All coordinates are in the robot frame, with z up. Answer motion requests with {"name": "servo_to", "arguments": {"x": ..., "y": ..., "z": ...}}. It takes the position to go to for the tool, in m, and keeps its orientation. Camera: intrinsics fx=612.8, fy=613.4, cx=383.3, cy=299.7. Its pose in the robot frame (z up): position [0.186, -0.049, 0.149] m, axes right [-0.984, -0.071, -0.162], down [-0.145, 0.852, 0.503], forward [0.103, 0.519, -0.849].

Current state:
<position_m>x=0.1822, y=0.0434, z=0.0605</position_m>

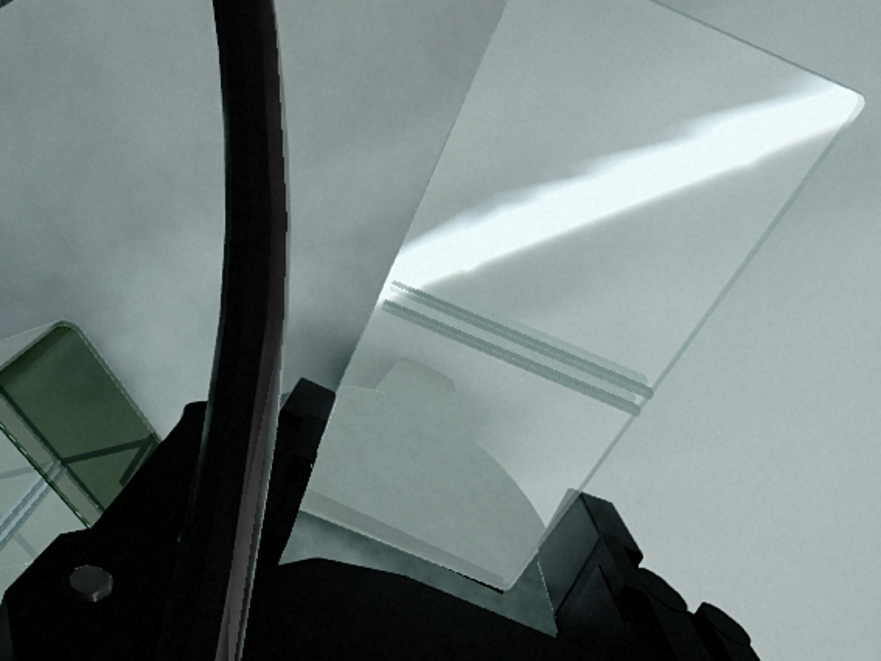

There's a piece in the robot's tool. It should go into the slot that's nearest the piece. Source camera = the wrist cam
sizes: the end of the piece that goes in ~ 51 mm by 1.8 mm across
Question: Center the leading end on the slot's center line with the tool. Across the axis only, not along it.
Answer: {"name": "servo_to", "arguments": {"x": 0.1810, "y": 0.0439, "z": 0.0554}}
